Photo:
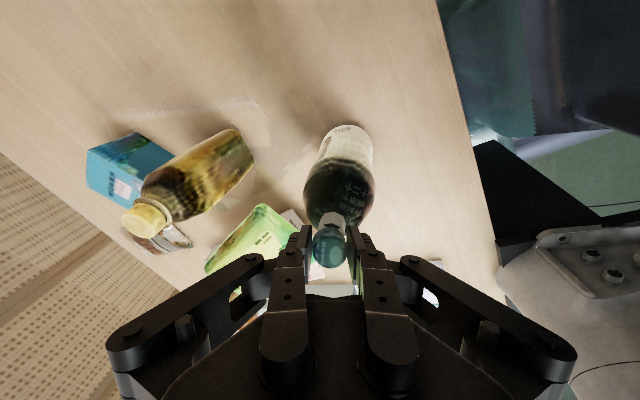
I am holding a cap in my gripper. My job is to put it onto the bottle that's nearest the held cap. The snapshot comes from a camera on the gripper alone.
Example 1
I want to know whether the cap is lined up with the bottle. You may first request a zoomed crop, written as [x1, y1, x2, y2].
[280, 190, 380, 290]
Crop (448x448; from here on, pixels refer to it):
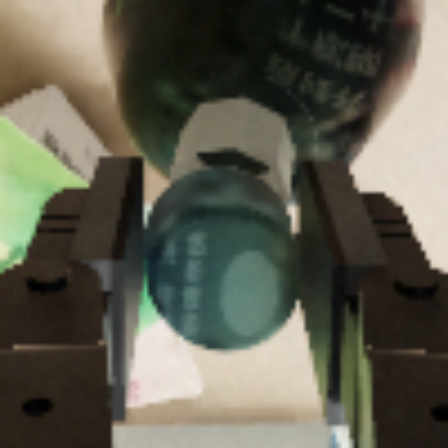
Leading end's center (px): (220, 237)
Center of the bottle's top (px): (228, 186)
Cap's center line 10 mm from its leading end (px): (222, 266)
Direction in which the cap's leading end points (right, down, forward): [0.00, -0.24, 0.97]
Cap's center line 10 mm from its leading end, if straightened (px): (211, 285)
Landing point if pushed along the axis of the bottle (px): (228, 194)

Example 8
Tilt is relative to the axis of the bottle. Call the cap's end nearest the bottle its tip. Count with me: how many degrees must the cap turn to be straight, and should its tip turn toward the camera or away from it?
21.5 degrees, toward the camera.

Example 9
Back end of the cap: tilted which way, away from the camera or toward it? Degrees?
Toward the camera, 21.5°

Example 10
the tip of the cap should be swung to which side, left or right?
right

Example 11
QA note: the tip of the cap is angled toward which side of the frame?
Left

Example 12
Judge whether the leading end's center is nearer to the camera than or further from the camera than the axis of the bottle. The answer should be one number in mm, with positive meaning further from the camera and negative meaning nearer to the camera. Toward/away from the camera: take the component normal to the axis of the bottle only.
2
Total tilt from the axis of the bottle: 22.5 deg
